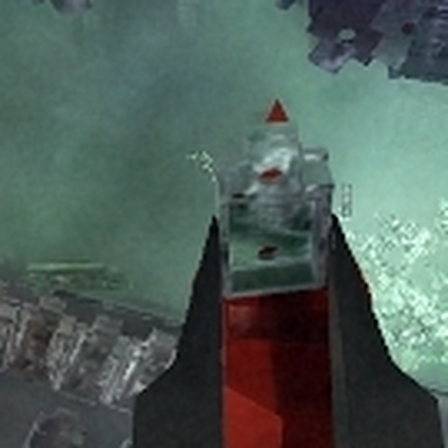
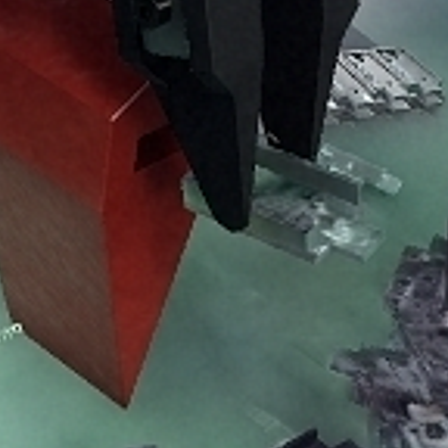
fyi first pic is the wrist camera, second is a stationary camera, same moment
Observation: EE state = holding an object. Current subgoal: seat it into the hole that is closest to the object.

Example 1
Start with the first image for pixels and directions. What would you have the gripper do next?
Swing the object's tail end 10° further from the camera, pivoting on its leading end. Twist it 10° clockwise, as seen from its tail end. Shift the object 2 mm to the right and 3 mm nearer to the camera. Then push it straight in.
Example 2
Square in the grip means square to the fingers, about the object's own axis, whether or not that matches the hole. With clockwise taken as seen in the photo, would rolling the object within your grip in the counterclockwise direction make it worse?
Yes
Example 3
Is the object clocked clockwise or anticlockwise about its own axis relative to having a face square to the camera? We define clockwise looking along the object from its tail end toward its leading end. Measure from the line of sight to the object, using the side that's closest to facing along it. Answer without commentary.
anticlockwise
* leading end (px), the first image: (270, 278)
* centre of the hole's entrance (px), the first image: (281, 324)
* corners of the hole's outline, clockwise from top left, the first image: (228, 305), (333, 311), (336, 344), (226, 338)
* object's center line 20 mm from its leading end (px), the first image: (272, 210)
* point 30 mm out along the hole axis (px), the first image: (287, 202)
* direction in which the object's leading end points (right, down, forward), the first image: [0.05, 0.76, 0.65]
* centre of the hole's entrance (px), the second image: (171, 139)
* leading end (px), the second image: (210, 169)
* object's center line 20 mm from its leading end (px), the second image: (294, 203)
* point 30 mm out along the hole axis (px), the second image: (292, 215)
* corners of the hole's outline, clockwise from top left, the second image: (138, 137), (207, 107), (201, 140), (133, 172)
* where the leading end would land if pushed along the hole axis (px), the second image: (177, 148)
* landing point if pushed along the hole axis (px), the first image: (269, 312)
